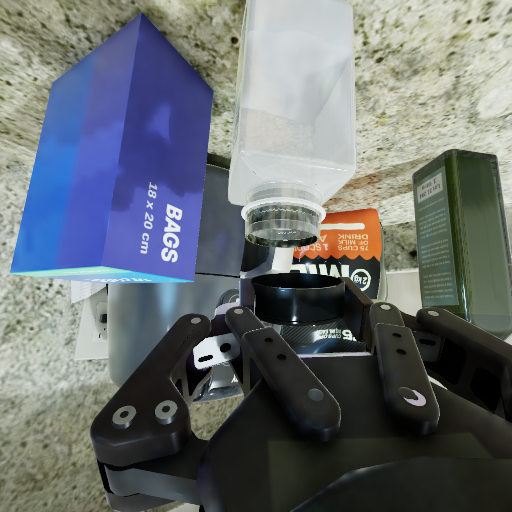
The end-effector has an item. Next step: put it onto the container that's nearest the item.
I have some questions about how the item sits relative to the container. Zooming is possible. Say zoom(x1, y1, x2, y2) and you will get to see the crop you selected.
zoom(220, 140, 420, 340)
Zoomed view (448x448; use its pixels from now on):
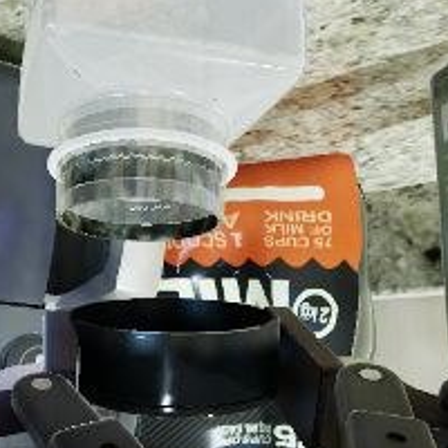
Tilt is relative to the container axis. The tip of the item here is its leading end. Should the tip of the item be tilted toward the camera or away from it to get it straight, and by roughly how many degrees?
Away from the camera, 17°
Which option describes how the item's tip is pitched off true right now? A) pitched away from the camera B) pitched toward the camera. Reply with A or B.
B
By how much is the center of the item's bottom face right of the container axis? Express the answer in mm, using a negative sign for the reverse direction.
+9.5
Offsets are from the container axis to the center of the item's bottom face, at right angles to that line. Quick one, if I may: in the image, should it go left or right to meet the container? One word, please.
left
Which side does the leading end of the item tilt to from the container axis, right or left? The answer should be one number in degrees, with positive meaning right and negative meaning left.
-1
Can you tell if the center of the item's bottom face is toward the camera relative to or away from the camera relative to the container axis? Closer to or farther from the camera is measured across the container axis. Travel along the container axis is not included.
Toward
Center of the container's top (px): (138, 222)
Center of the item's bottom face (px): (170, 312)
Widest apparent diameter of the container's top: 167 px
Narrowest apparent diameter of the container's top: 45 px
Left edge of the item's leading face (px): (67, 311)
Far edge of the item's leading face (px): (167, 297)
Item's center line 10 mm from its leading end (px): (170, 350)
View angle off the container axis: 74 degrees
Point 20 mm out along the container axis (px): (136, 289)
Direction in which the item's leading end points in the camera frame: [-0.01, -1.00, -0.09]
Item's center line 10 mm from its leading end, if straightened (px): (170, 351)
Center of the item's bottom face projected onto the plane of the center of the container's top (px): (173, 210)
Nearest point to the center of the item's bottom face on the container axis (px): (135, 317)
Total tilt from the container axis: 17 degrees
